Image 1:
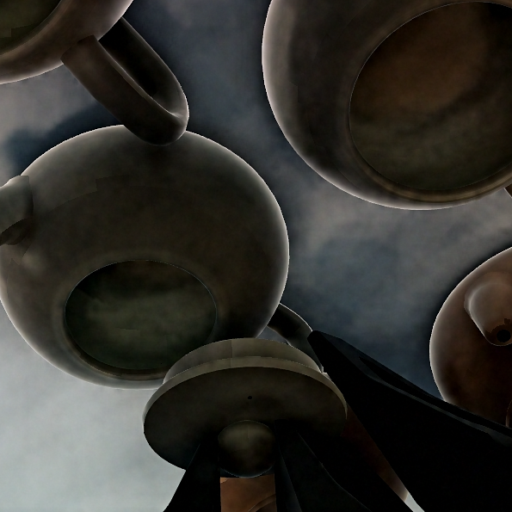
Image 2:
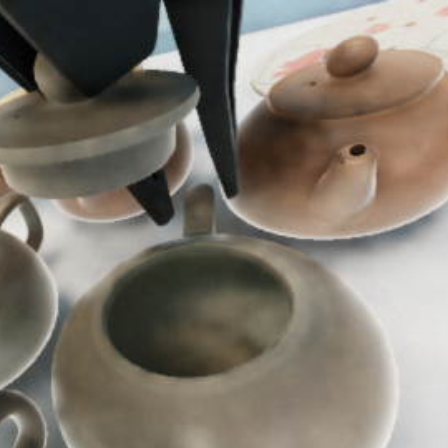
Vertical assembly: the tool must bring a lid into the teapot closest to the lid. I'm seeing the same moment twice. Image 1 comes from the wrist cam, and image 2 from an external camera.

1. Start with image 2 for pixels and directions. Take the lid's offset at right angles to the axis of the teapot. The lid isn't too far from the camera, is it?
Yes, it is.
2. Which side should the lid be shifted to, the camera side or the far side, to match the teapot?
The camera side, 20 mm.
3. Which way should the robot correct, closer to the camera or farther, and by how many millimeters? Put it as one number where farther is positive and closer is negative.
-20 mm
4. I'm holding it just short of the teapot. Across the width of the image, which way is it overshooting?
To the left.
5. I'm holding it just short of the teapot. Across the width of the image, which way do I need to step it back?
To the right.
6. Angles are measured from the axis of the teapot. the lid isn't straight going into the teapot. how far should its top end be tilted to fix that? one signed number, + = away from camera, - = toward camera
-2.2°
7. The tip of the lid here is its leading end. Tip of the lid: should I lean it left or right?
Right.
